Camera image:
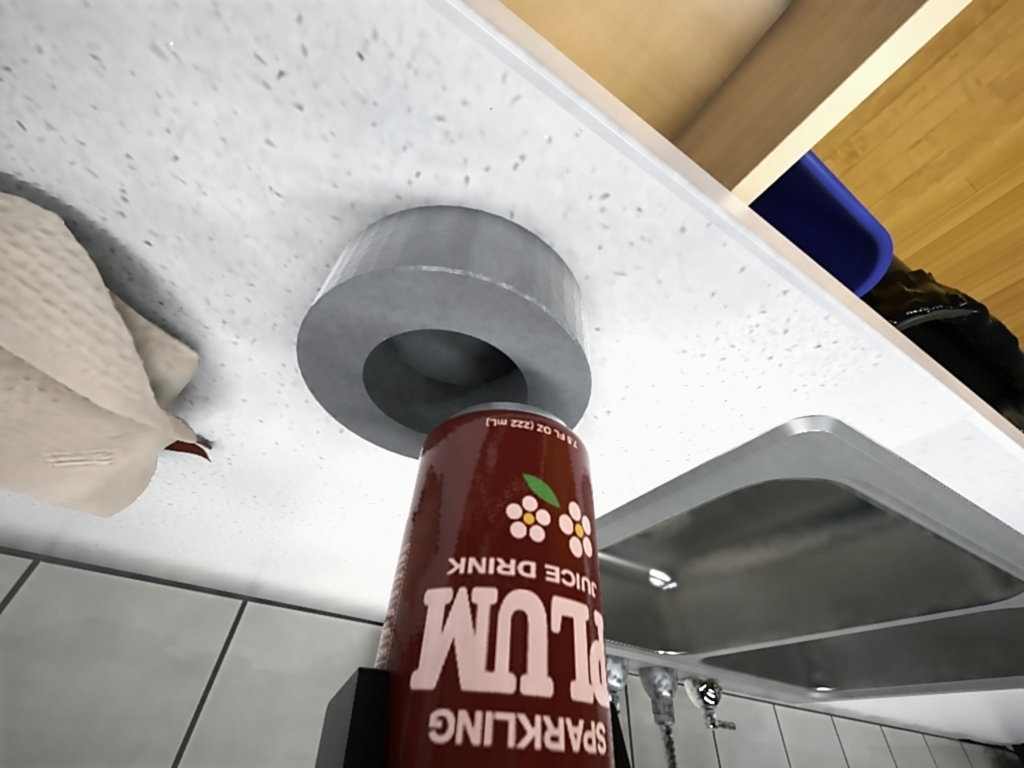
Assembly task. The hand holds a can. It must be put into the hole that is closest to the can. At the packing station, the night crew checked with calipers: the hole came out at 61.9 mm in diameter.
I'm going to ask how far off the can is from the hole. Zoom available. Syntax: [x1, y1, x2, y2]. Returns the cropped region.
[180, 168, 780, 768]
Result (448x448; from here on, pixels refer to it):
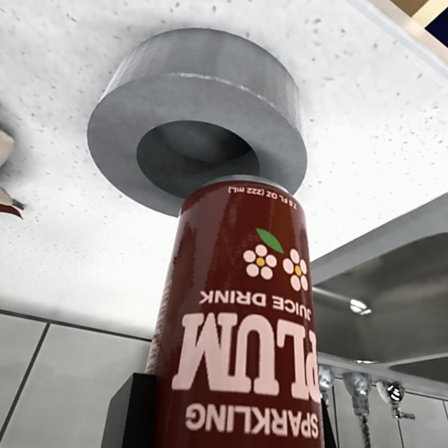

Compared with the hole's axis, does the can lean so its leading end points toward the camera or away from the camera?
Toward

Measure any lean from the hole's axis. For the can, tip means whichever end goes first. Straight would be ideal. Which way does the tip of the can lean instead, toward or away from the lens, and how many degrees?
Toward the lens, 2°

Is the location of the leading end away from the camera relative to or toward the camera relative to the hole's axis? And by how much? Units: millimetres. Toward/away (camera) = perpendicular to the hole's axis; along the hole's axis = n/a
0.8 mm away

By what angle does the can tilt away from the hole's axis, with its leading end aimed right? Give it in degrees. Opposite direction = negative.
-1

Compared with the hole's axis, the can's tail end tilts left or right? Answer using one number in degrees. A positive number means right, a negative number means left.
+1
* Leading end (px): [244, 203]
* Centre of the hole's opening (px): [198, 166]
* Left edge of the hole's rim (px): [136, 158]
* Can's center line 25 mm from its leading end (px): [240, 253]
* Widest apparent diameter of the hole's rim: 125 px
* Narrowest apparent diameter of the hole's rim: 79 px
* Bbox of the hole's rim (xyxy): [136, 120, 259, 202]
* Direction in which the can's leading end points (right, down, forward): [0.05, -0.76, 0.64]
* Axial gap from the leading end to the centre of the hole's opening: 18.0 mm
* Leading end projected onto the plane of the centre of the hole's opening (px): [246, 174]
